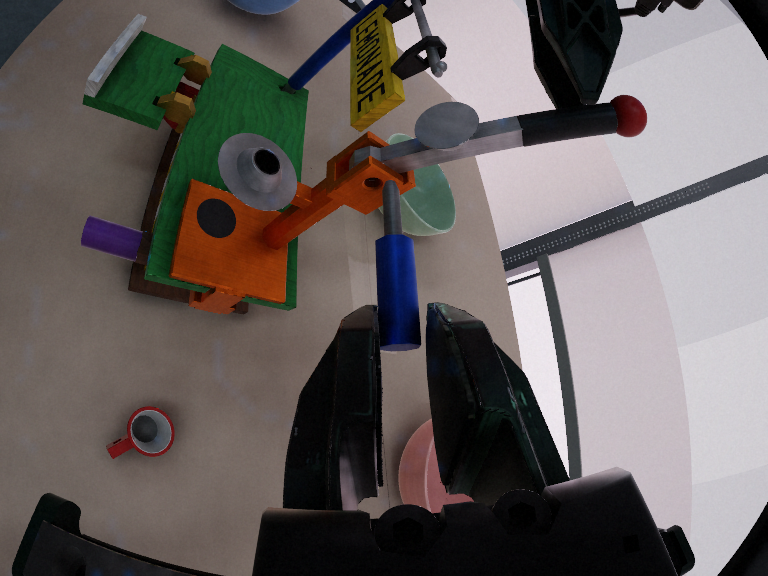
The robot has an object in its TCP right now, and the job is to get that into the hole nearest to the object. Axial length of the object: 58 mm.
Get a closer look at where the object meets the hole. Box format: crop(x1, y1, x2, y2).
crop(300, 130, 440, 270)
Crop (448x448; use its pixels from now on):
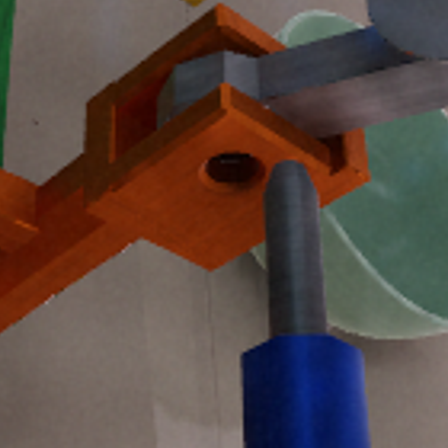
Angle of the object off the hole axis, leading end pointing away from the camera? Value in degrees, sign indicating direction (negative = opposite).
0
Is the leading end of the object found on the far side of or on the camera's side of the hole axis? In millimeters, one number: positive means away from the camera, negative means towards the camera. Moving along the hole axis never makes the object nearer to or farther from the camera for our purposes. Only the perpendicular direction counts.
-9.1
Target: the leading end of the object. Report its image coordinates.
(288, 168)
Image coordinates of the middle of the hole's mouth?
(232, 171)
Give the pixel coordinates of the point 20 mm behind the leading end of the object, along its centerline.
(298, 323)
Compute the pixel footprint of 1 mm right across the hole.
8.3
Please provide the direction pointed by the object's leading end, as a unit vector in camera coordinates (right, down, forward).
[-0.04, -0.94, 0.34]
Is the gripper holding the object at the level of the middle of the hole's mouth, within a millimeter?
No
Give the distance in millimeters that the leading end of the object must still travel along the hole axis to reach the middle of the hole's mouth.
6.9 mm
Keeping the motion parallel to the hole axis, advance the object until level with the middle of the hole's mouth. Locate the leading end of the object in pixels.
(284, 121)
